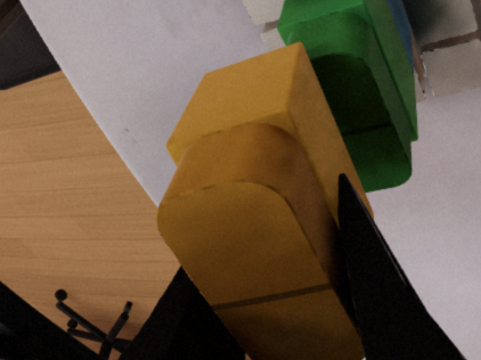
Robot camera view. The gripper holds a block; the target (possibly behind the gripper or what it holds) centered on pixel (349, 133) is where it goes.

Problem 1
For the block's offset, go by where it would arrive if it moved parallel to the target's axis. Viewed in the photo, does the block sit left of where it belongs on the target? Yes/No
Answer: Yes

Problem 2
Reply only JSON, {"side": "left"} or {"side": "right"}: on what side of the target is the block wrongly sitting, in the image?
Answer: {"side": "left"}

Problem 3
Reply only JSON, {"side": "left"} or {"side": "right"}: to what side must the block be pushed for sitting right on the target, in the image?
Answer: {"side": "right"}

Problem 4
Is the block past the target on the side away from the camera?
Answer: No

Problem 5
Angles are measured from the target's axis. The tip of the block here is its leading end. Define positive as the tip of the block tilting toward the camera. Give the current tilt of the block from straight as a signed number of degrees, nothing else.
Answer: -14

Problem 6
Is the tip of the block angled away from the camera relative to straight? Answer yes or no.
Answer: yes

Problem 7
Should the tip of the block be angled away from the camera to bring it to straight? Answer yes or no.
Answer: no
